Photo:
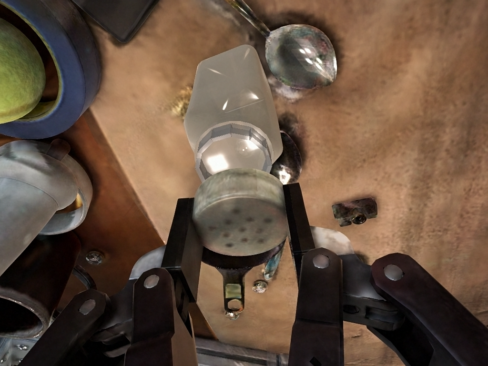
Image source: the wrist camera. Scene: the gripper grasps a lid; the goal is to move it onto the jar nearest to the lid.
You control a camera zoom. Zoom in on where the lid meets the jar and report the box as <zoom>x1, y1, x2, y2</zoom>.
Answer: <zoom>160, 50, 350, 240</zoom>
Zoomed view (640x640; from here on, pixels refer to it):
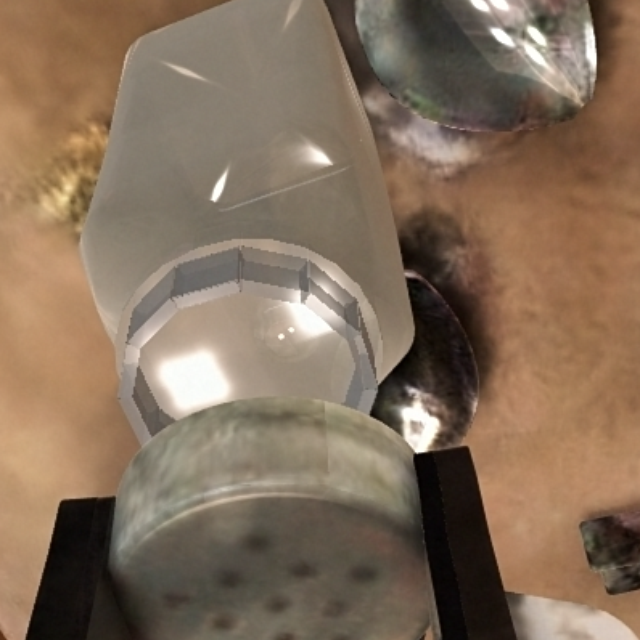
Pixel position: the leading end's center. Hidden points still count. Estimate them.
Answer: (274,506)
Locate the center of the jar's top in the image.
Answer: (247,393)
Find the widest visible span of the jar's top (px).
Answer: 258
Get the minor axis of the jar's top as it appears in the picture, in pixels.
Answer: 208
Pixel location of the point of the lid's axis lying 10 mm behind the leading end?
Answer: (275,566)
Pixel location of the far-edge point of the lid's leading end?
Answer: (271,600)
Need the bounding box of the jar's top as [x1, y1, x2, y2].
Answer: [117, 281, 375, 490]
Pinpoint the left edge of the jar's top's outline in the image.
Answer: (117,391)
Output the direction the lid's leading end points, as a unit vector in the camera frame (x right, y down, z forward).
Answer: [-0.02, -0.71, 0.70]
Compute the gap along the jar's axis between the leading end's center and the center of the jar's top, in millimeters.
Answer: 15
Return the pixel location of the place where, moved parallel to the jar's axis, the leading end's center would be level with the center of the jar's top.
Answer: (274,436)
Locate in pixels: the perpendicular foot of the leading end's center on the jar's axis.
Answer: (245,462)
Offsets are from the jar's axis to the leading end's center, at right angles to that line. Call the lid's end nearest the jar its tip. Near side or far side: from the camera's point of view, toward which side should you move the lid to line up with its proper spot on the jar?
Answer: Near side
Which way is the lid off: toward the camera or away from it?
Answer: Away from the camera, 7 mm.
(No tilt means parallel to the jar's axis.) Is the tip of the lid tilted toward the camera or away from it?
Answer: toward
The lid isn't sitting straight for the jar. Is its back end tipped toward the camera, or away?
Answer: Away
